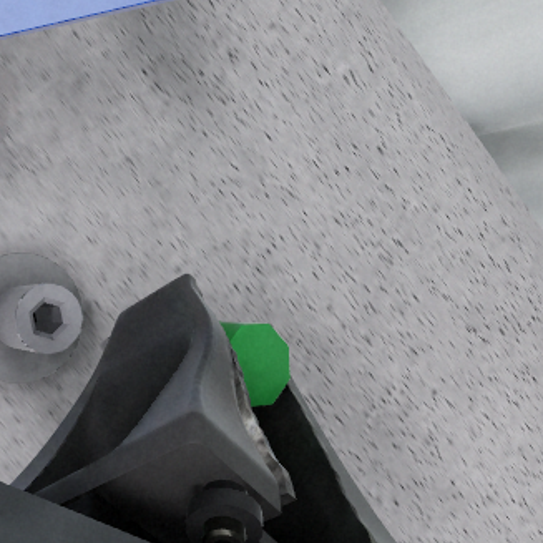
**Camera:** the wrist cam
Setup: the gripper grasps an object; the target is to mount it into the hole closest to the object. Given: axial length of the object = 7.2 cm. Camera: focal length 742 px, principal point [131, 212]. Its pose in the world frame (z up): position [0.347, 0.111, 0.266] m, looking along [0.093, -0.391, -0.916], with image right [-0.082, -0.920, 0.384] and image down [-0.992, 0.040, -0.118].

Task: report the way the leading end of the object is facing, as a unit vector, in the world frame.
[0.01, 0.07, -1.00]

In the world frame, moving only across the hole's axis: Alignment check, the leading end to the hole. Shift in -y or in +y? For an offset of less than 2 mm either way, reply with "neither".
+y

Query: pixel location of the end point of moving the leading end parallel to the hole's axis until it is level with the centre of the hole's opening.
[76, 342]

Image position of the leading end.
[104, 346]

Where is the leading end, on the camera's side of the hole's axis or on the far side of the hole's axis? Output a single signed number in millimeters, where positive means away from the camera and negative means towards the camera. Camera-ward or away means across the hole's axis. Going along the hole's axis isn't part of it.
10

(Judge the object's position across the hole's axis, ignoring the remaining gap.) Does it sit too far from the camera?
Yes.

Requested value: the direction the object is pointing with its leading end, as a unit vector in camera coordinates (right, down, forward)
[-0.45, 0.11, 0.89]

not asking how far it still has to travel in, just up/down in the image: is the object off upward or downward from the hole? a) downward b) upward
a

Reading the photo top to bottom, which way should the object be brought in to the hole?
Toward the top

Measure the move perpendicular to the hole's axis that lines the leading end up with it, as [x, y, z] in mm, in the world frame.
[8.2, 8.2, 0.0]

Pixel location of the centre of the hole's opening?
[49, 318]

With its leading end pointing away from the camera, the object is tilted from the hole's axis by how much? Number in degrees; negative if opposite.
-4

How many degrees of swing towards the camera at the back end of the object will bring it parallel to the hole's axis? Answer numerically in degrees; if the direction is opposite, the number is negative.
4

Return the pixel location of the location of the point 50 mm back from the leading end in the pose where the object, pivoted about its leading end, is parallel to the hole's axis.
[184, 356]
